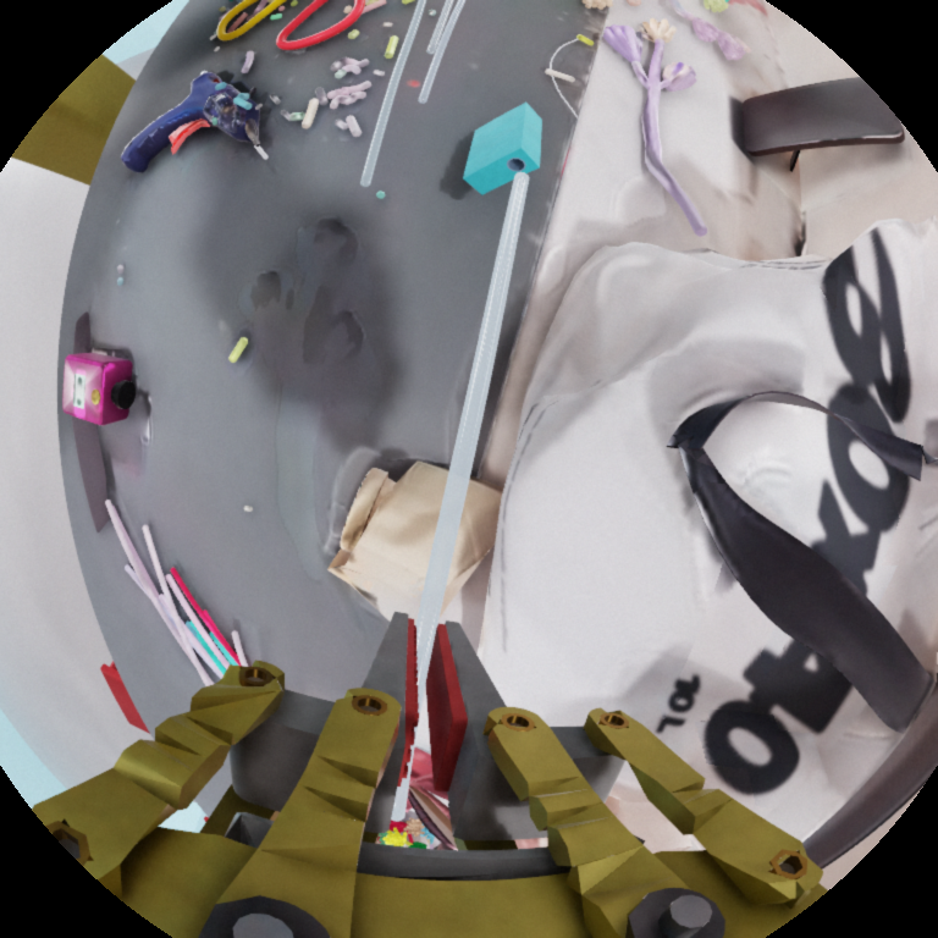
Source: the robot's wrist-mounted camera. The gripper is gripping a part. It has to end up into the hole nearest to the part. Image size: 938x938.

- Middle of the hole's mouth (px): (516, 164)
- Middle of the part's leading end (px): (522, 174)
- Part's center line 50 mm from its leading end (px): (507, 246)
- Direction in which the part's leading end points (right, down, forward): [0.19, -0.97, 0.13]
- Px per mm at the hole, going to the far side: 1.5
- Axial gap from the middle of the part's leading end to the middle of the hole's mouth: 14 mm
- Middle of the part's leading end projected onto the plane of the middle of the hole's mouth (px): (524, 158)
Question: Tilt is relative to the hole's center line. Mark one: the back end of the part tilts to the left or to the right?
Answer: left
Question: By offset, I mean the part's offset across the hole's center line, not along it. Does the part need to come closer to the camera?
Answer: No.
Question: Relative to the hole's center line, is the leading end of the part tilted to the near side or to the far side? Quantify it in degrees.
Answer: Far side, 1°
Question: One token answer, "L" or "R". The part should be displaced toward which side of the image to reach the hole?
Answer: L
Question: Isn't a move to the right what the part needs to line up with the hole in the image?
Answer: No
